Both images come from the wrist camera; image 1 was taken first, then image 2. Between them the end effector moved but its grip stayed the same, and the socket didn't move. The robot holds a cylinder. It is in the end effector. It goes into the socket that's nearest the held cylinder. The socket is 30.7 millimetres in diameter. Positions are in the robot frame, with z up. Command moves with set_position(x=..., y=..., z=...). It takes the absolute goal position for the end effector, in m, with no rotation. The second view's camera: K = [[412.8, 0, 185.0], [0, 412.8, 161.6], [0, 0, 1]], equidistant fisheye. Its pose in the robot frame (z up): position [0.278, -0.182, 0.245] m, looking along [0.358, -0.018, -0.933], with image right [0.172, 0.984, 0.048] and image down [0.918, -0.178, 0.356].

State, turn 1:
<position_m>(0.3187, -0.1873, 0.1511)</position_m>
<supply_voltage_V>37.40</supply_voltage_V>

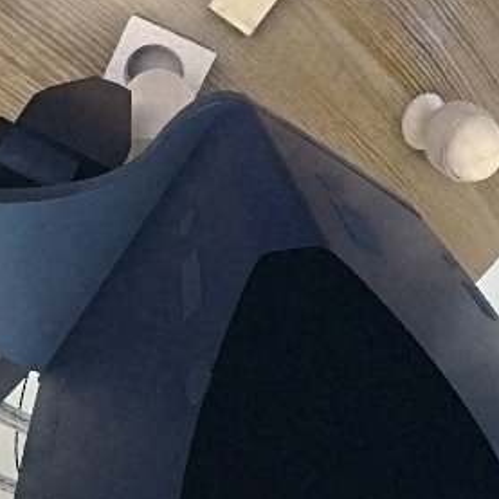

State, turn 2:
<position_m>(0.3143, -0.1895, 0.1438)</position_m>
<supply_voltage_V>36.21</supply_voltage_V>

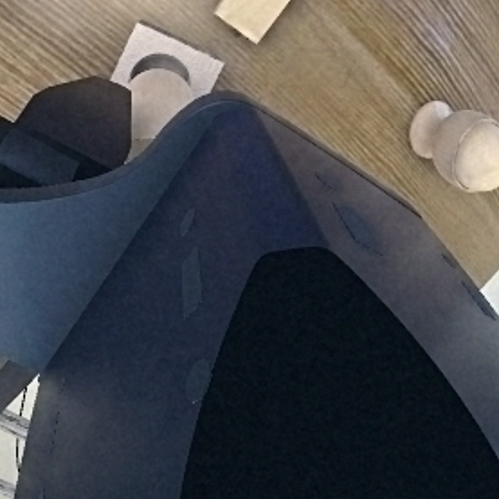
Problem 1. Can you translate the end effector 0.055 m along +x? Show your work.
Now at (0.3143, -0.1895, 0.1438)
Move by (0.0550, 0.0000, 0.0000)
x: 0.3143 + 0.0550 = 0.3693
y: -0.1895 + 0.0000 = -0.1895
z: 0.1438 + 0.0000 = 0.1438
Answer: set_position(x=0.3693, y=-0.1895, z=0.1438)
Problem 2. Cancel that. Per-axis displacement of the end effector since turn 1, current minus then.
(-0.0044, -0.0022, -0.0073)
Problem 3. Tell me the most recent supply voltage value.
36.21 V
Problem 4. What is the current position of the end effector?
(0.3143, -0.1895, 0.1438)
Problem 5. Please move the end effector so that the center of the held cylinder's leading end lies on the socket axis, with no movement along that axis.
set_position(x=0.3117, y=-0.1888, z=0.1438)
